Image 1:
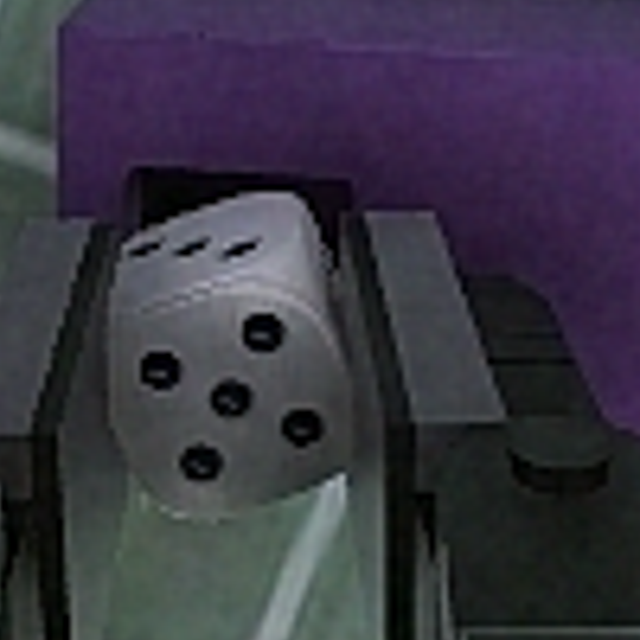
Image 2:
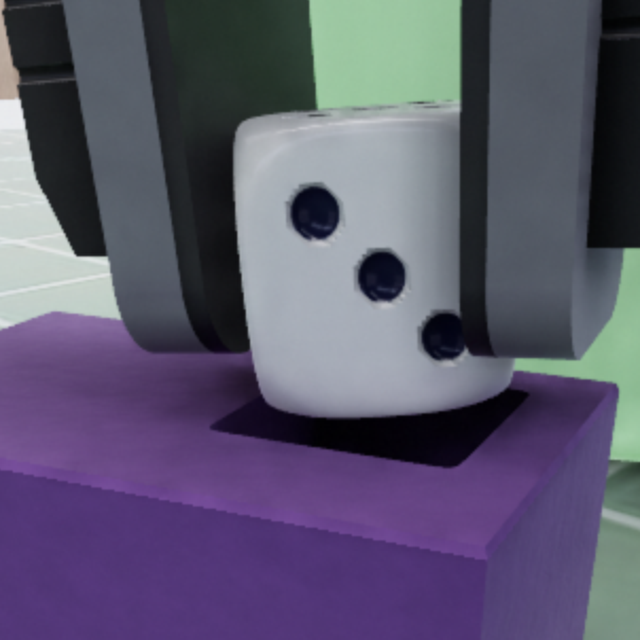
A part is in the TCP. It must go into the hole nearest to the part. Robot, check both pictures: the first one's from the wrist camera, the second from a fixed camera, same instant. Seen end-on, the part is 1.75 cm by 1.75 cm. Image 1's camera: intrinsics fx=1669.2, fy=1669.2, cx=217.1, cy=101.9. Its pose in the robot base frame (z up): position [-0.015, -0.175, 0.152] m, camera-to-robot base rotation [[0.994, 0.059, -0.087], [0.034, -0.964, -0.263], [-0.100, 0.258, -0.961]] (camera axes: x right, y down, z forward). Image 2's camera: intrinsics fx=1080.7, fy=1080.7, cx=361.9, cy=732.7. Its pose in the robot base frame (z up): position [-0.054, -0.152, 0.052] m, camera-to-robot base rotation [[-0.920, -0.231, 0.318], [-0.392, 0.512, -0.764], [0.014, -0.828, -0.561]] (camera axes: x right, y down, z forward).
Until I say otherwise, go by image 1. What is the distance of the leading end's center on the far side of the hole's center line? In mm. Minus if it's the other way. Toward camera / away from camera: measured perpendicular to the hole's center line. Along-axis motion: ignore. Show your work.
Image 1: leading end at (233, 305), hole at (235, 281)
Image 2: leading end at (385, 386), hole at (376, 409)
Let g be the gap along the axis, d the offset away from image 1's camera, and s the offset to the right in image 1
s ≈ 0.3 mm
In image 1 it looks 1.9 mm out along the axis: 0.37 g + 0.93 d = 1.9
In image 2 it looks 1.6 mm out along the axis: 0.95 g + 0.25 d + 0.16 s = 1.6
Solving: g = 1.2 mm, d = 1.6 mm
Answer: +1.6
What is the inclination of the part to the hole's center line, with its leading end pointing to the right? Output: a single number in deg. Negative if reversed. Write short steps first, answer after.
Leading end at (233, 305)
10 mm back along its center line: (232, 357)
If it were straight, that would be at (220, 356)
The difference has a component of 11.5 px to the right
At about 13.63 px/mm, that's 11.5 / 13.63 = 0.8 mm
Its back end leans asin(0.8 / 10) = 5° that way, so its leading end points to the left
Answer: -5
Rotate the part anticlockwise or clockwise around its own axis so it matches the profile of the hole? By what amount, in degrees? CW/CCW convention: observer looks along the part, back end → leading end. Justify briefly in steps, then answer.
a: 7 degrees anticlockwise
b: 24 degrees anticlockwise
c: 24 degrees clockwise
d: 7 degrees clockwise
Across its leading end, its midline runs from (131, 342) to (336, 267)
Matched to the hole, that would run from (122, 301) to (343, 309)
So it's rolled about 24° anticlockwise
Answer: c
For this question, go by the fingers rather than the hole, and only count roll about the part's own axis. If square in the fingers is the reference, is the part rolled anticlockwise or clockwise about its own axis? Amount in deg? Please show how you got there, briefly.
Across its leading end, its midline runs from (131, 342) to (336, 267)
Square in the fingers, that would run from (123, 307) to (343, 302)
So it's rolled about 20° anticlockwise
Answer: 20 degrees anticlockwise
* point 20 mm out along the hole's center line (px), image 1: (209, 387)
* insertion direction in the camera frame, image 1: [0.10, -0.26, 0.96]
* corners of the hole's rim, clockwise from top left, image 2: (203, 429), (315, 362), (533, 391), (455, 470)
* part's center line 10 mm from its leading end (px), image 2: (377, 236)
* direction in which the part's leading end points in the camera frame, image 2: [0.06, 0.85, 0.53]
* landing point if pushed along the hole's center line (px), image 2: (385, 403)
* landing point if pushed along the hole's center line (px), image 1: (234, 299)
